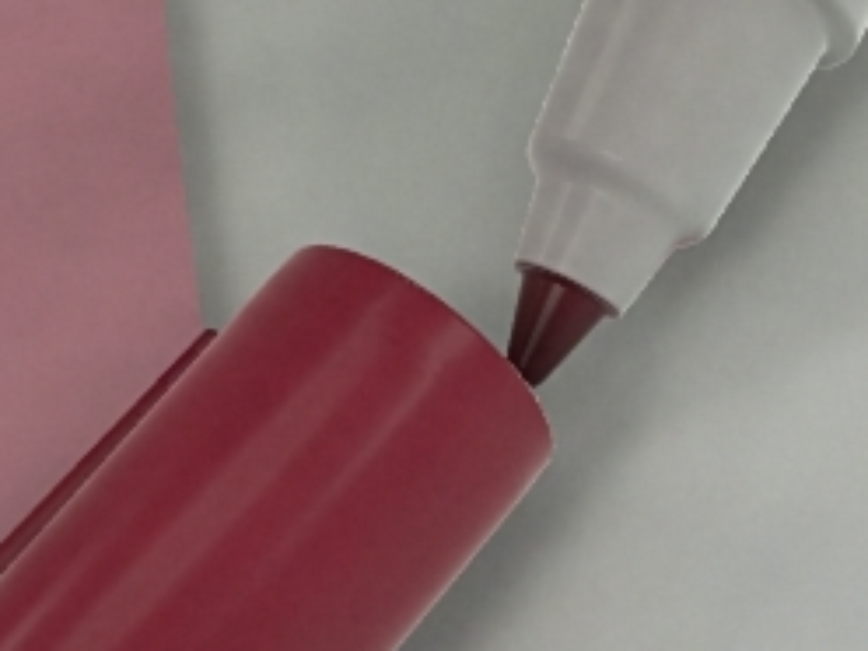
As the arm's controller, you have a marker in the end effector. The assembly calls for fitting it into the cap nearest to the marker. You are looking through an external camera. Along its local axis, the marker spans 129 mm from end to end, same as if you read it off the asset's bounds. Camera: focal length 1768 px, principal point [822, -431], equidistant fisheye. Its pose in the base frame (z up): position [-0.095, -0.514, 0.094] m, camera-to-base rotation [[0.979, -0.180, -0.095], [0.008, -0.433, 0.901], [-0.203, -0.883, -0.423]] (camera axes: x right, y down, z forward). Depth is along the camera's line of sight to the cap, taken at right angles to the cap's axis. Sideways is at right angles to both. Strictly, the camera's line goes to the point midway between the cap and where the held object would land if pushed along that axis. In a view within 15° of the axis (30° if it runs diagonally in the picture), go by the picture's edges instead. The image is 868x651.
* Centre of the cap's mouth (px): [419, 359]
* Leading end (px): [512, 395]
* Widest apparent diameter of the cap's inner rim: 290 px
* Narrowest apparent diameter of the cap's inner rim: 101 px
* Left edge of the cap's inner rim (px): [306, 266]
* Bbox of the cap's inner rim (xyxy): [304, 256, 539, 456]
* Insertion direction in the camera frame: [-0.47, 0.46, -0.76]
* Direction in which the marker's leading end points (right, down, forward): [-0.38, 0.70, -0.60]
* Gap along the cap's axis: 2.9 mm
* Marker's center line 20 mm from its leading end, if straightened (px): [715, 135]
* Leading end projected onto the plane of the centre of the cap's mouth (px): [479, 436]
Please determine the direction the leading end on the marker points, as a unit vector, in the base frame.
[-0.44, -0.85, -0.28]
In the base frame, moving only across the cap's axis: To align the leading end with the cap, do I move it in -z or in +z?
+z
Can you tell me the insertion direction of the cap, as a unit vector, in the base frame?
[-0.47, -0.88, 0.01]
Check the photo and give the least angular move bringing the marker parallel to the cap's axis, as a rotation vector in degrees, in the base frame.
[-15, 8, 0]
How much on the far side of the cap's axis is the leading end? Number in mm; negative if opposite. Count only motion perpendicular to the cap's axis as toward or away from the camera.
3.2
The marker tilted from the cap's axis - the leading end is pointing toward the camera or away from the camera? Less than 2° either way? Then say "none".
Away
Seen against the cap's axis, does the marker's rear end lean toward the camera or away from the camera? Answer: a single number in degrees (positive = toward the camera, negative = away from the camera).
12.9
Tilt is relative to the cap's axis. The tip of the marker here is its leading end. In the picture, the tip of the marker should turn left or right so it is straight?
left
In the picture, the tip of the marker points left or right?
right
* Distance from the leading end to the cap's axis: 5.6 mm
